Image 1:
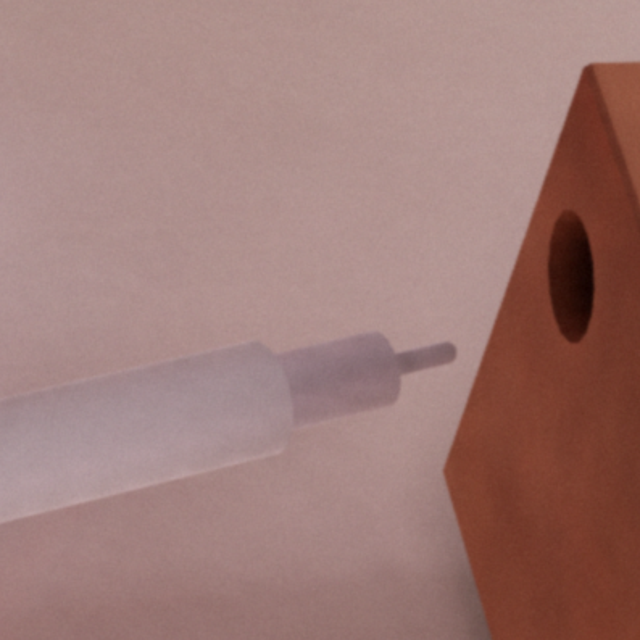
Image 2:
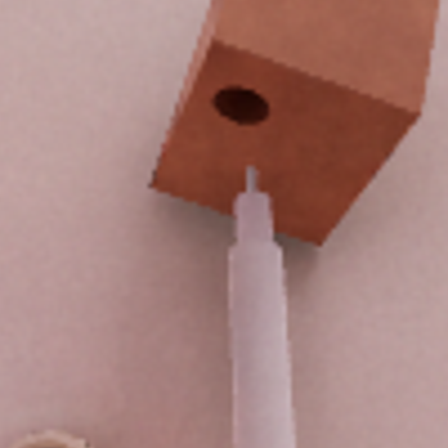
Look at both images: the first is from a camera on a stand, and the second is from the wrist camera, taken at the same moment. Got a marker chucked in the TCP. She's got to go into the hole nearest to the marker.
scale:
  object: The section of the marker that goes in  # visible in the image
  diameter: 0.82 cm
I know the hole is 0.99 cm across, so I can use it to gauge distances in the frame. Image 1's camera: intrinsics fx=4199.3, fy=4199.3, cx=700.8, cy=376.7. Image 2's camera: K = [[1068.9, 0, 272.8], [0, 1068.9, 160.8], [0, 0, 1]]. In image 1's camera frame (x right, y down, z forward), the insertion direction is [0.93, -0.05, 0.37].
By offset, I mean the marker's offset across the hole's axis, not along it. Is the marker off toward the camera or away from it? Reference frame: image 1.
toward

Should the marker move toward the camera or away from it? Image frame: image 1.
away

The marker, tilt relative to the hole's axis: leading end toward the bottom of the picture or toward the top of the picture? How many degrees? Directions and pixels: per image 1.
9° up

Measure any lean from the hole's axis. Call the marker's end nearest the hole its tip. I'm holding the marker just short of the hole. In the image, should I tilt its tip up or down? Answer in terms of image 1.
Down

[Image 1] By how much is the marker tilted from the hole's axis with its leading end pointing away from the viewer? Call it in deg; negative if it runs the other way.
12

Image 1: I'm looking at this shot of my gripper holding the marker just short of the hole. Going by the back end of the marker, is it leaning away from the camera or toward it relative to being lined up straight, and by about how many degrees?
Toward the camera, 12°
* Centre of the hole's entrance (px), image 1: (570, 276)
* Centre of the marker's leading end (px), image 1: (455, 350)
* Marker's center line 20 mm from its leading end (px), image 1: (211, 409)
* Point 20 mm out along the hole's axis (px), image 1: (307, 288)
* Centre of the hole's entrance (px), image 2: (241, 106)
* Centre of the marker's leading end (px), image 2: (250, 167)
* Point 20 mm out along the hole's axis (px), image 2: (213, 205)
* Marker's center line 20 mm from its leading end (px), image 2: (256, 276)
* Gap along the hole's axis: 9.5 mm
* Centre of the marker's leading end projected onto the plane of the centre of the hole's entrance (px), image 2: (263, 122)
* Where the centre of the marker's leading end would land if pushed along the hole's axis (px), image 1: (579, 343)
